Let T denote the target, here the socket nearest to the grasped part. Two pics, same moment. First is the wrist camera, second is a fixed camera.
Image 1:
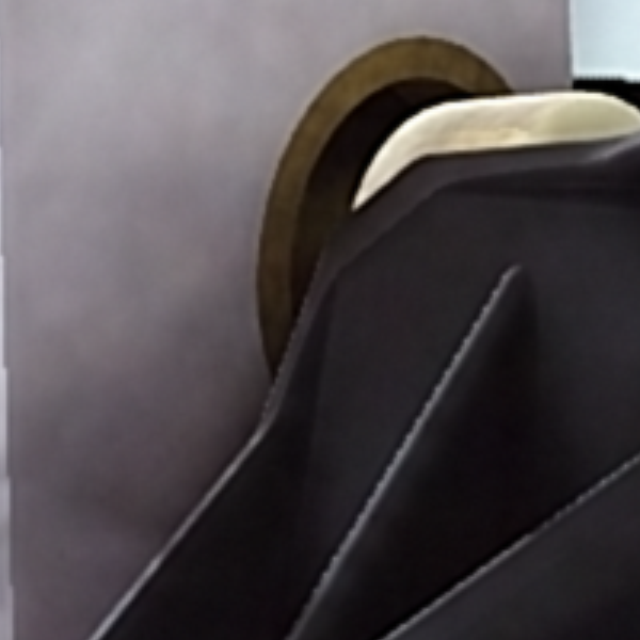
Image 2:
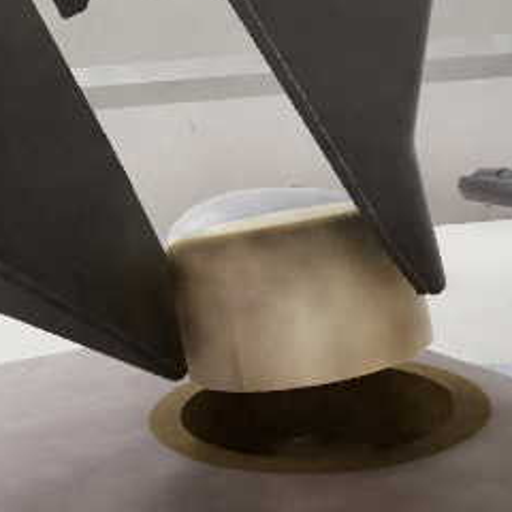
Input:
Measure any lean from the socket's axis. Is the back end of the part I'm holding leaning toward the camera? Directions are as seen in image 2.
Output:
No.

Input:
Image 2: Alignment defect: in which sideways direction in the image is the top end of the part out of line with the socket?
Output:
Left

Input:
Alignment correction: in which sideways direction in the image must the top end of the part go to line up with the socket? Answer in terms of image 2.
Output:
Right

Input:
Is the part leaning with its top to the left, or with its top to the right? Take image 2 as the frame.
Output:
Top to the left
